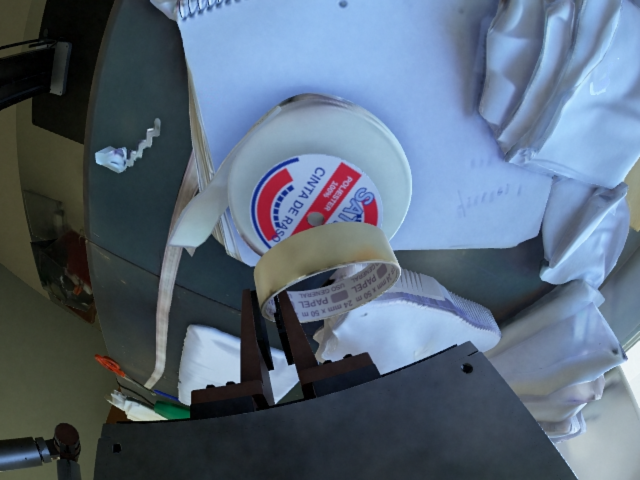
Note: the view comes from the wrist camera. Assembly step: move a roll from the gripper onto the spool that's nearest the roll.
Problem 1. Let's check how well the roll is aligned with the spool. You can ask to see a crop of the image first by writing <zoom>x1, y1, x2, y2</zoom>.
<zoom>200, 80, 490, 370</zoom>
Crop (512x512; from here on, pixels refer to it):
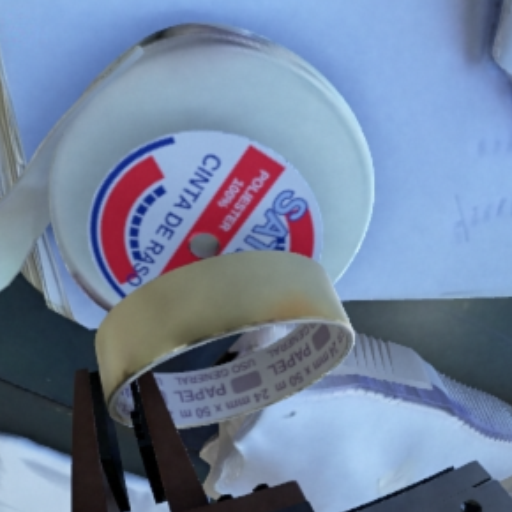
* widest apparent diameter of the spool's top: 238 px
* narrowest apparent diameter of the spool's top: 204 px
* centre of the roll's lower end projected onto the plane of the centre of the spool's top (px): x=216, y=290
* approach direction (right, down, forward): [0.02, -0.60, 0.80]

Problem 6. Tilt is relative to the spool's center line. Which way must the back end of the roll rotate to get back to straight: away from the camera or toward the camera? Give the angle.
Toward the camera, 21°

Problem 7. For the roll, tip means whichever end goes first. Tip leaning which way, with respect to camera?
Toward the camera.
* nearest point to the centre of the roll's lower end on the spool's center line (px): x=203, y=277
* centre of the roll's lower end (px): x=215, y=324
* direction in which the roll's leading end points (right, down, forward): [-0.27, -0.82, 0.51]

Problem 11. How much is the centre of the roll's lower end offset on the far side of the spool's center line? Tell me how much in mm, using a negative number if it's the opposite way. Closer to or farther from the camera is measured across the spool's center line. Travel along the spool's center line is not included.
+19

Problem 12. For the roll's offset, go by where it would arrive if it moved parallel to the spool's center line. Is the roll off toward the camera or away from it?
away

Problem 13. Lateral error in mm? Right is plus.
5 mm
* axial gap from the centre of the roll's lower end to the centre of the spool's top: 18 mm

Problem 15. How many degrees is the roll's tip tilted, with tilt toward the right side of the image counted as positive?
-17°

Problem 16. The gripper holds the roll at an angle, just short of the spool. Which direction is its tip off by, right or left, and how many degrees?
Left, 17 degrees
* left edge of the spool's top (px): x=85, y=242
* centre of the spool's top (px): x=204, y=246
